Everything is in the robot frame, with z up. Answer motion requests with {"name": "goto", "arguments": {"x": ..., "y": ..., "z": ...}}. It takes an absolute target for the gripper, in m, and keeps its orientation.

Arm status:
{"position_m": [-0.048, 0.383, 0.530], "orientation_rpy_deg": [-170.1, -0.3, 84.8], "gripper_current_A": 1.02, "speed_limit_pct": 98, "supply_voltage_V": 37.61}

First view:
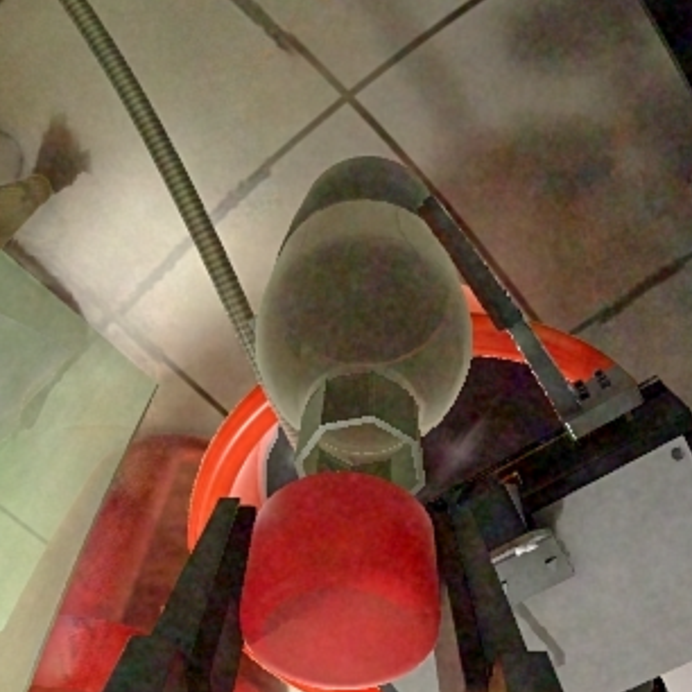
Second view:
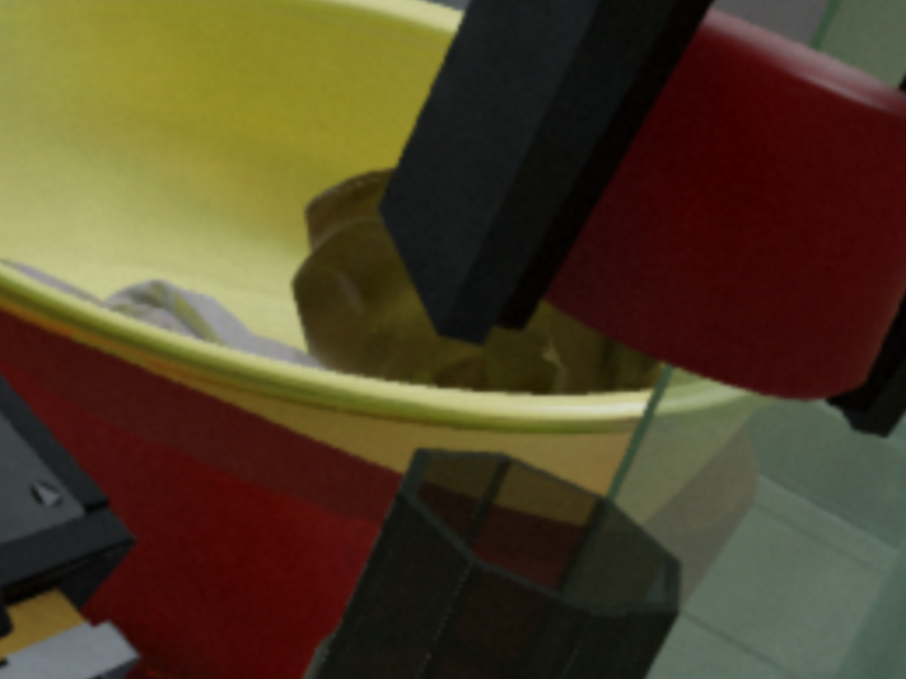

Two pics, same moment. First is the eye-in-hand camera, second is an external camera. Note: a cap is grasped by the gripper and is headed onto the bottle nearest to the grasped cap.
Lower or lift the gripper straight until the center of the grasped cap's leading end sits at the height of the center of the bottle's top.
{"name": "goto", "arguments": {"x": -0.048, "y": 0.383, "z": 0.511}}
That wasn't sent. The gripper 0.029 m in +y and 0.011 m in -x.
{"name": "goto", "arguments": {"x": -0.059, "y": 0.412, "z": 0.530}}
